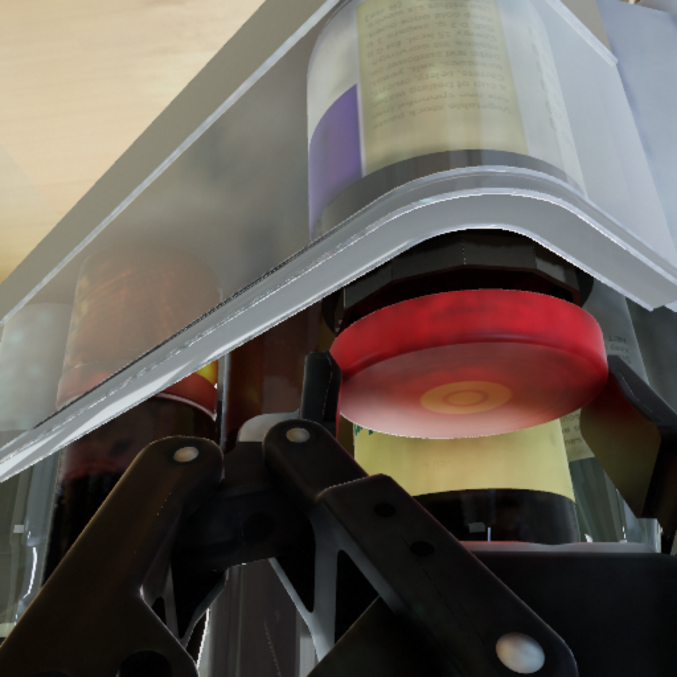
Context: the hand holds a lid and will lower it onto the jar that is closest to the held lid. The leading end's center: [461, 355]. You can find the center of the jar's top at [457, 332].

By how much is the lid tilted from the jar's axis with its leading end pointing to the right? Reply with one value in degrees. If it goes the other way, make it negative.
0.6

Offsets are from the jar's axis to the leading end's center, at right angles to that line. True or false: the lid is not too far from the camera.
False

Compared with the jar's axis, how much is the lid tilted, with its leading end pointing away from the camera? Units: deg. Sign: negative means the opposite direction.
-0.3

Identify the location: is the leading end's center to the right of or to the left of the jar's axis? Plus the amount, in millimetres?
0.1 mm right
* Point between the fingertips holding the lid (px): [454, 382]
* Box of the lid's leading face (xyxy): [327, 287, 601, 403]
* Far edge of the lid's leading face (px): [466, 401]
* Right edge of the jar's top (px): [586, 317]
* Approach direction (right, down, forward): [-0.02, -0.89, 0.45]
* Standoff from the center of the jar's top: 3.2 mm
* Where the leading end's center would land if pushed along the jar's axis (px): [459, 343]
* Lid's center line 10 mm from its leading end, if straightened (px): [465, 394]
